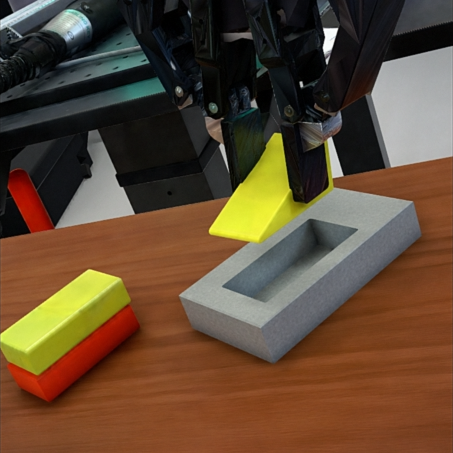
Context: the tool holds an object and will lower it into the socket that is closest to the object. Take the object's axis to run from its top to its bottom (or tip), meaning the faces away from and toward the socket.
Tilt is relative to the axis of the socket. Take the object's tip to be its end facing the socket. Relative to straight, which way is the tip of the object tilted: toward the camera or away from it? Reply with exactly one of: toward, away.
toward
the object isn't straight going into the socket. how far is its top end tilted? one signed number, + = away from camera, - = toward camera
+2°
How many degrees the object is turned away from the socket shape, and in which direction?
11° counterclockwise
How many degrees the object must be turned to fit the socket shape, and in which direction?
11° clockwise
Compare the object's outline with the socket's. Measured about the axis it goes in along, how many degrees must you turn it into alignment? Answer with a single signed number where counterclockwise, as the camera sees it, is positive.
-11 degrees
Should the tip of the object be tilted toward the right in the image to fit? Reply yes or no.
yes
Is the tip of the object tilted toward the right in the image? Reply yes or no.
no
